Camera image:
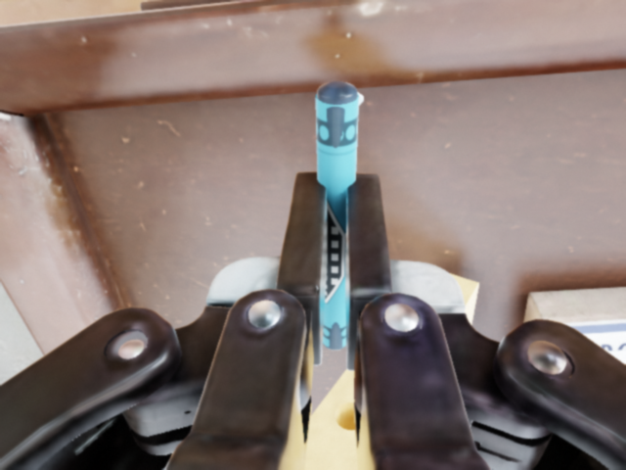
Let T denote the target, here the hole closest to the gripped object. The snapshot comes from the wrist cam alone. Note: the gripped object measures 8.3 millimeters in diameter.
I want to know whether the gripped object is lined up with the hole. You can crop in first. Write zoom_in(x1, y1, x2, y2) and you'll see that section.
zoom_in(220, 200, 490, 470)
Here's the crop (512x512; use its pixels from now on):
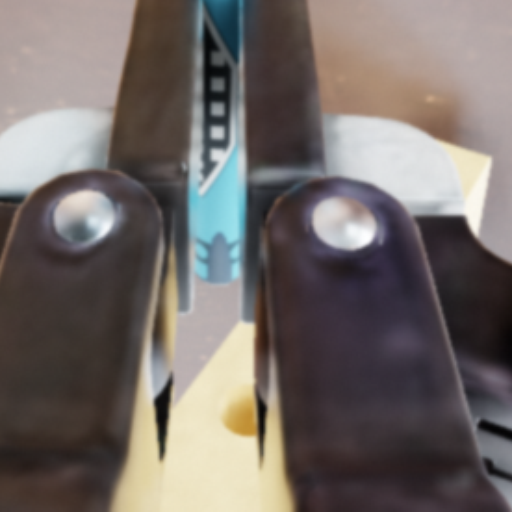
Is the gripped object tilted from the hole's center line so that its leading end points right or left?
left
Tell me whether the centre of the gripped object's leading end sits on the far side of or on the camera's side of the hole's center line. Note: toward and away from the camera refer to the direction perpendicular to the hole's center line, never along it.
far side
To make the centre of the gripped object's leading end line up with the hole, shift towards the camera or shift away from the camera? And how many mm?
3 mm towards
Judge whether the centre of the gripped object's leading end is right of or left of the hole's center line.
left
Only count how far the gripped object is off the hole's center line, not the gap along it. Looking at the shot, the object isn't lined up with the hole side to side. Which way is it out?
Left
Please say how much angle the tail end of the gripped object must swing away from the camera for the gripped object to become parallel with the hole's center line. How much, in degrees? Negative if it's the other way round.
6
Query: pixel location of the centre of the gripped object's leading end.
(218, 270)
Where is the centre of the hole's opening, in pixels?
(248, 409)
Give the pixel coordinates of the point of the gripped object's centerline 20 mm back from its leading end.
(219, 180)
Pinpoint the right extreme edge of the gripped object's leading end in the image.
(243, 271)
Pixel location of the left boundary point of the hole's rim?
(217, 409)
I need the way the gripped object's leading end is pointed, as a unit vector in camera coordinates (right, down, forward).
[0.02, 0.78, 0.63]
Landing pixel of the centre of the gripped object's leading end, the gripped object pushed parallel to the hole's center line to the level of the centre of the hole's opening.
(222, 392)
